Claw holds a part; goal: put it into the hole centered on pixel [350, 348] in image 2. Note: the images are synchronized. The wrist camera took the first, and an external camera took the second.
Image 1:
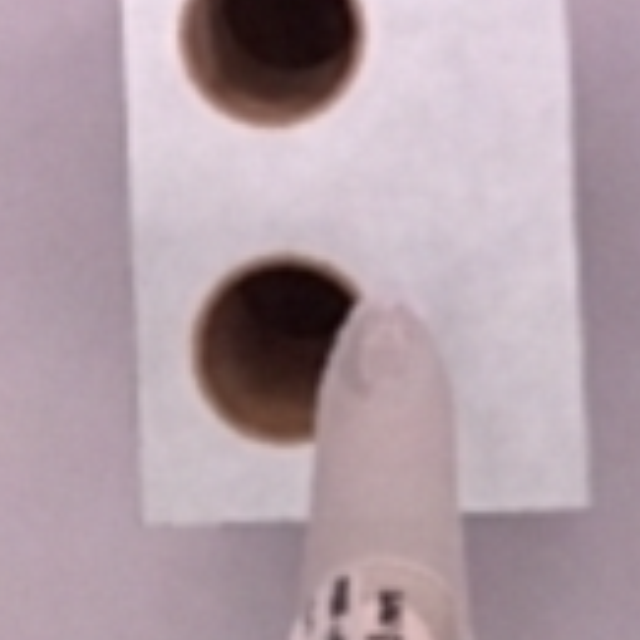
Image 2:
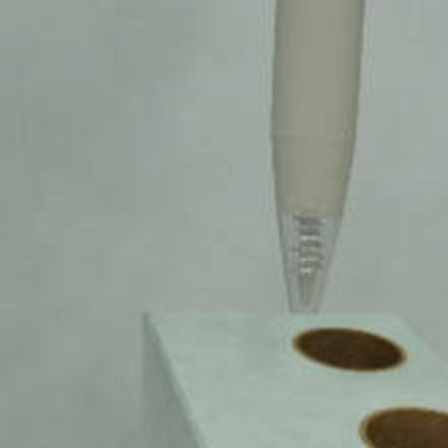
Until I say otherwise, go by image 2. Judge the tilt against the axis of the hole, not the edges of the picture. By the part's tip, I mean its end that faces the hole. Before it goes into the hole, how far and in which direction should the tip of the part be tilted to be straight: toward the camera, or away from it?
9.4° away from the camera
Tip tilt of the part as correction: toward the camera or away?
As correction, the tip should be tilted 9.4° away from the camera.
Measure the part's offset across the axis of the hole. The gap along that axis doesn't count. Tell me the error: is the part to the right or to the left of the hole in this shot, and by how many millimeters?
To the left, 6.4 millimeters
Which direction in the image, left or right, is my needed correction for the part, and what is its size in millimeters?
Right, 6.4 mm
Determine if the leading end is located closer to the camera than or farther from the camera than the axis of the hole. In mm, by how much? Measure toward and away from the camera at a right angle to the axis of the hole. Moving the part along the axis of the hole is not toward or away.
closer, 7.9 mm
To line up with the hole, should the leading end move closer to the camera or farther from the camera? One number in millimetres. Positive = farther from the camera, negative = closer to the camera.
7.9
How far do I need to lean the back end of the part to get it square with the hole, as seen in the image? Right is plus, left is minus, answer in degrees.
3.5°
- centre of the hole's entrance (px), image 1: (285, 349)
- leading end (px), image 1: (388, 298)
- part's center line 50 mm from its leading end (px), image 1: (384, 593)
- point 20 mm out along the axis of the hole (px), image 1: (272, 404)
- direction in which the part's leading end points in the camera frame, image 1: [0.01, -0.11, 0.99]
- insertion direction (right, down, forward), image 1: [0.02, 0.06, 1.00]
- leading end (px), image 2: (304, 314)
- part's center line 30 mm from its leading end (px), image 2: (317, 57)
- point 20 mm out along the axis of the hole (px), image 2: (369, 204)
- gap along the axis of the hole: 6.8 mm
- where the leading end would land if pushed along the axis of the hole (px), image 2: (299, 364)
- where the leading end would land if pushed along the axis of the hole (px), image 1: (389, 282)
